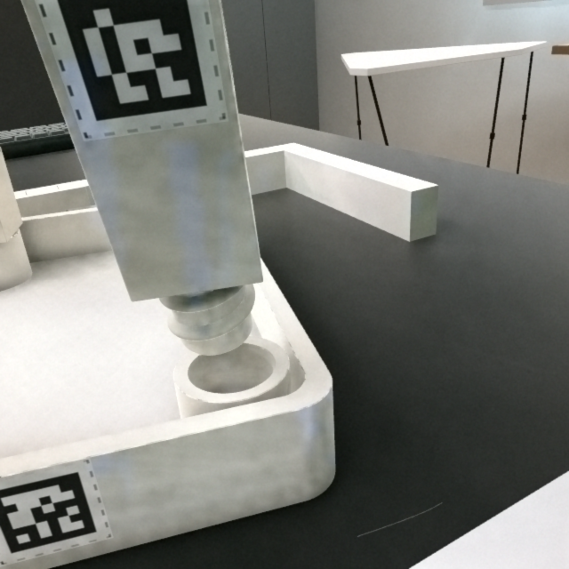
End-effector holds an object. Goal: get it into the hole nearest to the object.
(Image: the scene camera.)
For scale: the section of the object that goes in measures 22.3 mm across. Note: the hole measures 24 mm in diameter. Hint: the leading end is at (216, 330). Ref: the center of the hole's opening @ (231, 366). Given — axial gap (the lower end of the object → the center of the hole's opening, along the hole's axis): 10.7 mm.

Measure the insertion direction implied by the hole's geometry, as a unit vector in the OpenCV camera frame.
[0.07, 0.90, 0.43]

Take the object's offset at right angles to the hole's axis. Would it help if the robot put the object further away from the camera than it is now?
No

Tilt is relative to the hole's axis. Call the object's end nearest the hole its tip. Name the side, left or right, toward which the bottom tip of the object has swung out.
right

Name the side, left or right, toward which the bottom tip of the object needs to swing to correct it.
left

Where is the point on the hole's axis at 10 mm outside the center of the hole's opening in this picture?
(227, 335)

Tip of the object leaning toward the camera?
No

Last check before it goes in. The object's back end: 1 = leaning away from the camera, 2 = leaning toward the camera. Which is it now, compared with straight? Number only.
2

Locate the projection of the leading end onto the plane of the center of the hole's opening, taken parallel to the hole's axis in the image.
(221, 363)

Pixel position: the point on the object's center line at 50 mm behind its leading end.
(176, 164)

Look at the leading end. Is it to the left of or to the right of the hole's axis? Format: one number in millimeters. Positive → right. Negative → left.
-2.6

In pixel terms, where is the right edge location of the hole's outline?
(274, 359)

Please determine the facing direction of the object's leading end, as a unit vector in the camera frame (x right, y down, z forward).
[0.10, 0.78, 0.62]
